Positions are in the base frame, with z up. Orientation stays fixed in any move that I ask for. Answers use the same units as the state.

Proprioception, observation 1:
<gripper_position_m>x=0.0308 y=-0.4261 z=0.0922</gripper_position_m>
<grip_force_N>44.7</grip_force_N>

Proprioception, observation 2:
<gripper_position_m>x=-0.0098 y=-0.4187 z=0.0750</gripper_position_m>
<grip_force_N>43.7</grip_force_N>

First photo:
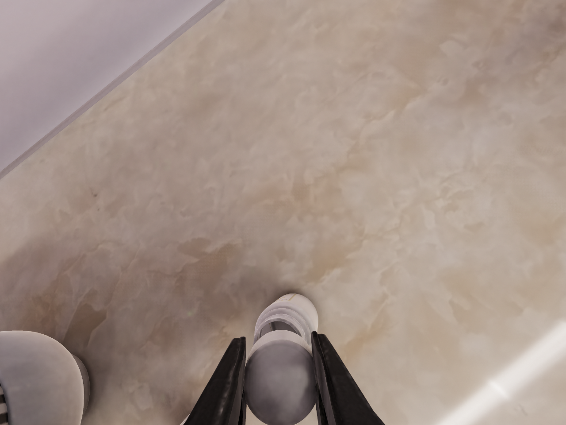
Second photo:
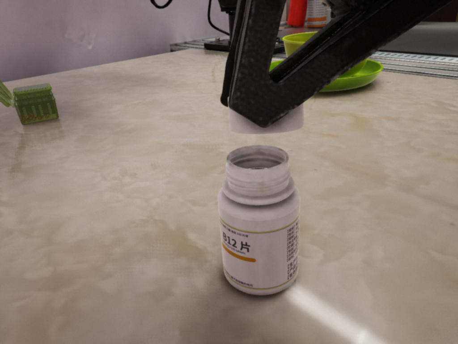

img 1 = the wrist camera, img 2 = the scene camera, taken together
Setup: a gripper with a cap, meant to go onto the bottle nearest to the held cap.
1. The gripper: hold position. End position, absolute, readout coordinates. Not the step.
x=-0.0098 y=-0.4187 z=0.0750
